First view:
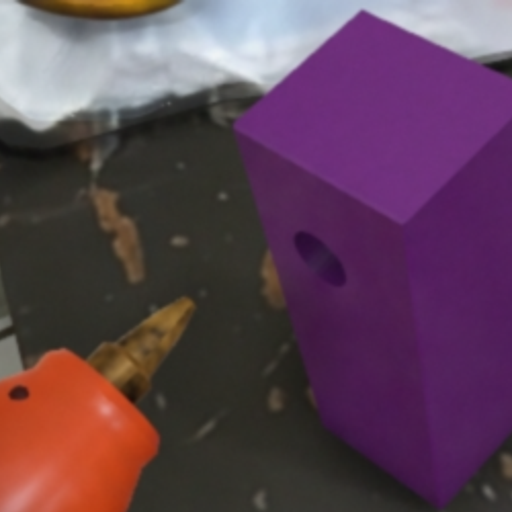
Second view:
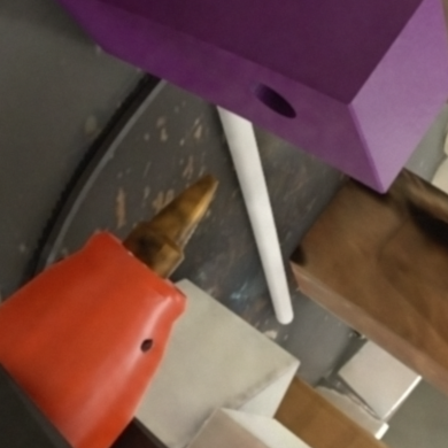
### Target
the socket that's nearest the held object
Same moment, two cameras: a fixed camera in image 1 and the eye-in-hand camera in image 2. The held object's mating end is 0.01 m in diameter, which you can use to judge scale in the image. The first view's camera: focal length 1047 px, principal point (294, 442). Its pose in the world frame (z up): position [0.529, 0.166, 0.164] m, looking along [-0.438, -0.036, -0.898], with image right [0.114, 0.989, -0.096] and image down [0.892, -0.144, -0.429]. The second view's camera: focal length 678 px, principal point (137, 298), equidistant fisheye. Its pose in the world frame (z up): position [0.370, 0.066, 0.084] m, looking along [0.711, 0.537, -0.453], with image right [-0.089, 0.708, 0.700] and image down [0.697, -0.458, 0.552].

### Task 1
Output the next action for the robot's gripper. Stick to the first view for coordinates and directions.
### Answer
Swing the held object's rear end 2° toward the top of the picture and 3° toward the viewer, pivoting on its leading end. Shift the held object 9.2 mm toward the bottom of the picture. Then guide it straight in.
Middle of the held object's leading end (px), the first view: (190, 301)
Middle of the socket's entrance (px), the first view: (320, 259)
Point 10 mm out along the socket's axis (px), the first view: (277, 300)
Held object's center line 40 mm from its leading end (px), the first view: (4, 490)
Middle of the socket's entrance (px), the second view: (271, 99)
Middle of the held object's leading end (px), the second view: (213, 177)
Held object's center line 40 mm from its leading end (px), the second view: (67, 353)
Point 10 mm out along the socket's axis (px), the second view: (241, 139)
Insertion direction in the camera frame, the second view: [0.60, -0.80, -0.06]
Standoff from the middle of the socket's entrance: 20.6 mm
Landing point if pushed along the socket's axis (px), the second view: (280, 87)
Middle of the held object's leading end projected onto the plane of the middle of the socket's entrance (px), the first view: (280, 217)
